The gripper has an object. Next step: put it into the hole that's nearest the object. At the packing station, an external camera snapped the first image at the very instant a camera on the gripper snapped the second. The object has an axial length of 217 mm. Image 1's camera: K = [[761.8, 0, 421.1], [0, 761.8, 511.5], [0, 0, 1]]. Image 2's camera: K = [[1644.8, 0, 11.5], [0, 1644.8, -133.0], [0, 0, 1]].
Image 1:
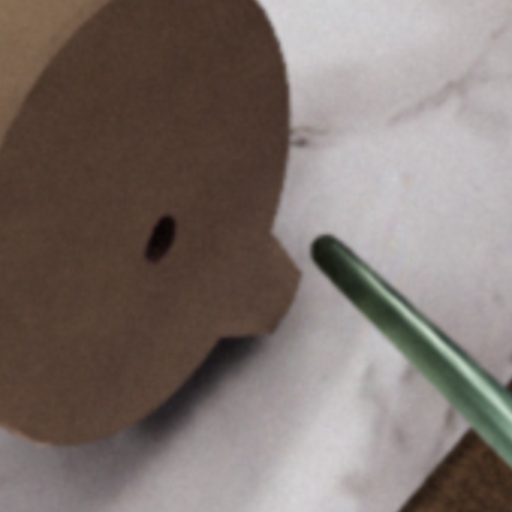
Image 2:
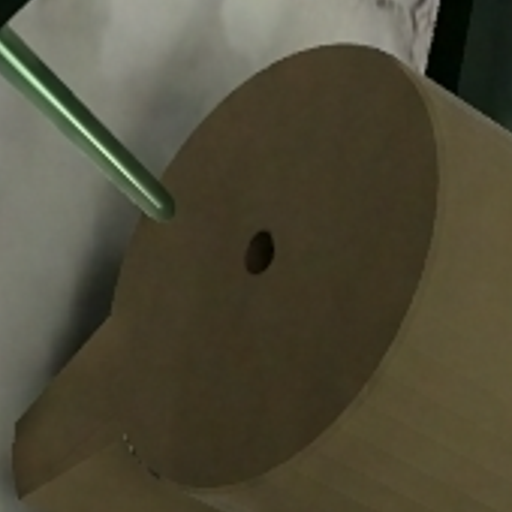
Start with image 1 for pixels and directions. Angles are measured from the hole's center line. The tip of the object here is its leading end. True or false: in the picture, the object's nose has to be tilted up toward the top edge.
False
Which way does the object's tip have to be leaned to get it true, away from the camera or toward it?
Toward
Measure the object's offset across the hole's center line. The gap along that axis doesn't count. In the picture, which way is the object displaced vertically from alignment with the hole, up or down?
Up
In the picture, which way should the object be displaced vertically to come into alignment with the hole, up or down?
Down
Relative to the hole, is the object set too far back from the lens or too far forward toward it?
Too far forward toward the lens, 3.1 mm.
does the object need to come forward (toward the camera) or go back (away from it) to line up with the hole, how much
back, 3.1 mm
